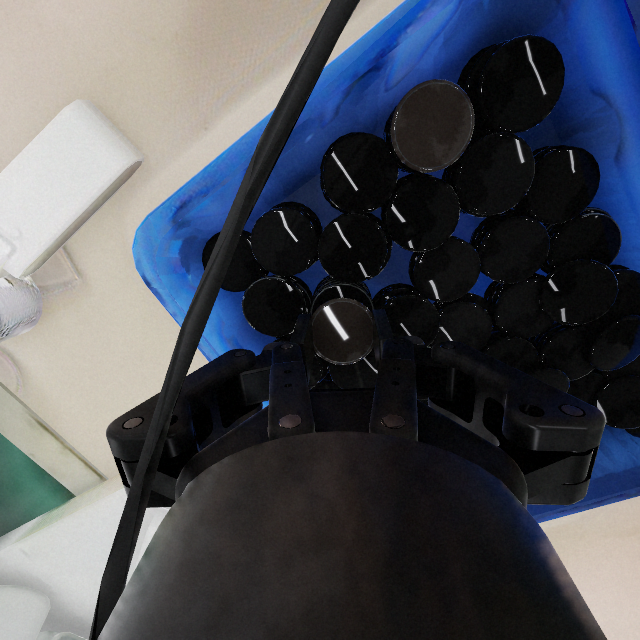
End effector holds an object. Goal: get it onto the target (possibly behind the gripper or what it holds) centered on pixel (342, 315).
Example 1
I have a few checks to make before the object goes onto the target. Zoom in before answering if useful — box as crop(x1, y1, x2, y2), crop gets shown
crop(270, 270, 390, 390)
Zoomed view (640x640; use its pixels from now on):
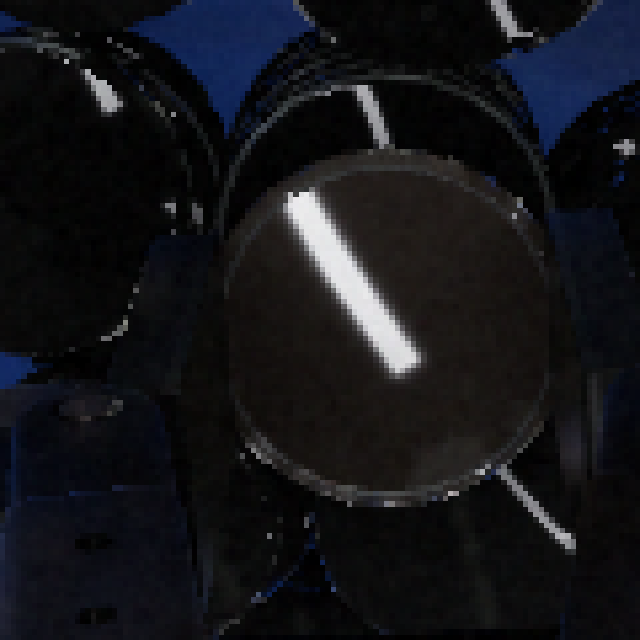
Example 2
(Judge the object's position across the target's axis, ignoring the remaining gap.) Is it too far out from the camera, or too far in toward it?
Too far out from the camera, 5.6 mm.
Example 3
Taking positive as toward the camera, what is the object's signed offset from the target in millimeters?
-5.6 mm
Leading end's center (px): (386, 326)
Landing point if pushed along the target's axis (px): (385, 289)
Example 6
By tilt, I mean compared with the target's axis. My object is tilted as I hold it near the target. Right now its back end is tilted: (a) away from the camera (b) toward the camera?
b
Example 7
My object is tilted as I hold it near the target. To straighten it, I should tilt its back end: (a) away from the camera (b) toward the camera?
a
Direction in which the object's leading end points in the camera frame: [0.06, -0.20, 0.98]
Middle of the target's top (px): (385, 240)
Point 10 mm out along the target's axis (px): (386, 275)
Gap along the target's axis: 9.8 mm
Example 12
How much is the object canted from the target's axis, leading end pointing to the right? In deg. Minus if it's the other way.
0
